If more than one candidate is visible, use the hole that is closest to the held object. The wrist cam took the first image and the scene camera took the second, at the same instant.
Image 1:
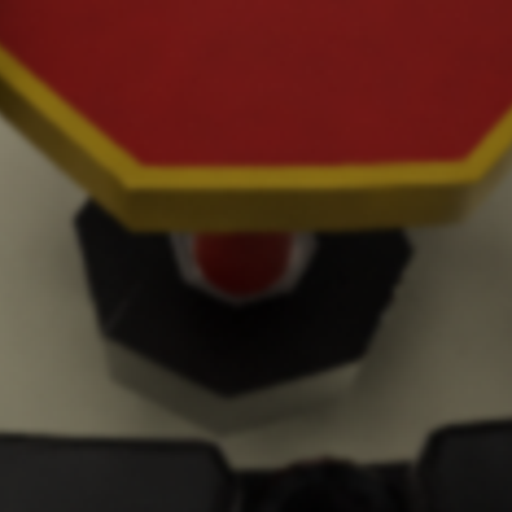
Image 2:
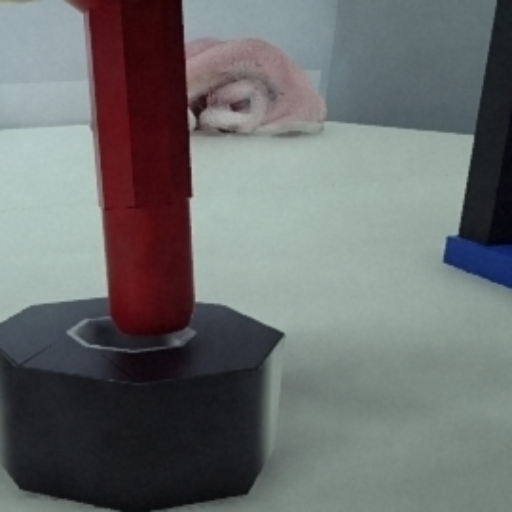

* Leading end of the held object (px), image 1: (241, 263)
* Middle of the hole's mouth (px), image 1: (243, 237)
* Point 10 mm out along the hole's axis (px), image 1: (247, 204)
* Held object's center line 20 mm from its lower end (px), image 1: (251, 174)
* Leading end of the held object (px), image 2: (153, 328)
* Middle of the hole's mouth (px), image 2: (130, 332)
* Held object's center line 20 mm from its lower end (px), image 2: (144, 196)
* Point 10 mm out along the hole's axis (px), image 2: (132, 270)
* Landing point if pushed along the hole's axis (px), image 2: (153, 338)
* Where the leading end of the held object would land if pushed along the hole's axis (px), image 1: (240, 267)
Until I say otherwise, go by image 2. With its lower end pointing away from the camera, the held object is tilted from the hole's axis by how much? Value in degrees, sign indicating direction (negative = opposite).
-5
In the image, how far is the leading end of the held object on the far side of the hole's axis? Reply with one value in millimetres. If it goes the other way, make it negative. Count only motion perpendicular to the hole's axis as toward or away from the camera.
-3.0
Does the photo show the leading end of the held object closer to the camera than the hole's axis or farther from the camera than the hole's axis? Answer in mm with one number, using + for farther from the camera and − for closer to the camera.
-3.0
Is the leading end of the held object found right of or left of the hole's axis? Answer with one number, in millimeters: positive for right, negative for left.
+3.5
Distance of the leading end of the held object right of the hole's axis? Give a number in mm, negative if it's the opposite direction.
+3.5
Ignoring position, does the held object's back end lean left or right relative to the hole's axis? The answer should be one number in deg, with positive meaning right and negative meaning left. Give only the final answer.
-6
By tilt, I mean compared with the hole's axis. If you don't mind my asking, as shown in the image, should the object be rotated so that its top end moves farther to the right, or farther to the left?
Its top end should move 6° farther to the right.
